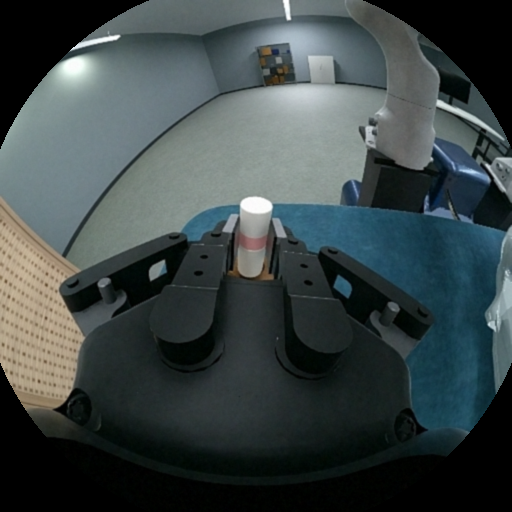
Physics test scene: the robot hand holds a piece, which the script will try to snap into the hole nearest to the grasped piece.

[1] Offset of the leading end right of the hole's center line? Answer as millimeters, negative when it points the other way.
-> -1.1

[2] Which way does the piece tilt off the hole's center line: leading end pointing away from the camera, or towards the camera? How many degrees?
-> away, 10°

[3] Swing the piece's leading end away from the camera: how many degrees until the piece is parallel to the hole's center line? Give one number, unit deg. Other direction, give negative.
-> -10

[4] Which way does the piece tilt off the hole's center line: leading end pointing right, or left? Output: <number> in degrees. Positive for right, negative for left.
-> -6

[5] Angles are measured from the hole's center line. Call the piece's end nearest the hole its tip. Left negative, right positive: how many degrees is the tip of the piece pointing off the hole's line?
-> -6°

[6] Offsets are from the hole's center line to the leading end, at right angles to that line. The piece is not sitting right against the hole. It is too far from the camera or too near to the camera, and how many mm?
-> Too near to the camera, by 7.6 mm.

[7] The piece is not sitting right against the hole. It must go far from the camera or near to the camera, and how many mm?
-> Far from the camera, by 7.6 mm.
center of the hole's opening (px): x=251, y=266
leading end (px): x=249, y=268
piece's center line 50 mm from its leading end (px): x=255, y=217
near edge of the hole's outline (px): x=251, y=275
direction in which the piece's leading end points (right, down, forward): [-0.09, 0.68, 0.72]
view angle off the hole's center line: 50°
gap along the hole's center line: 4.7 mm
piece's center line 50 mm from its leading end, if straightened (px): x=247, y=210
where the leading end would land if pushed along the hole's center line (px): x=250, y=272
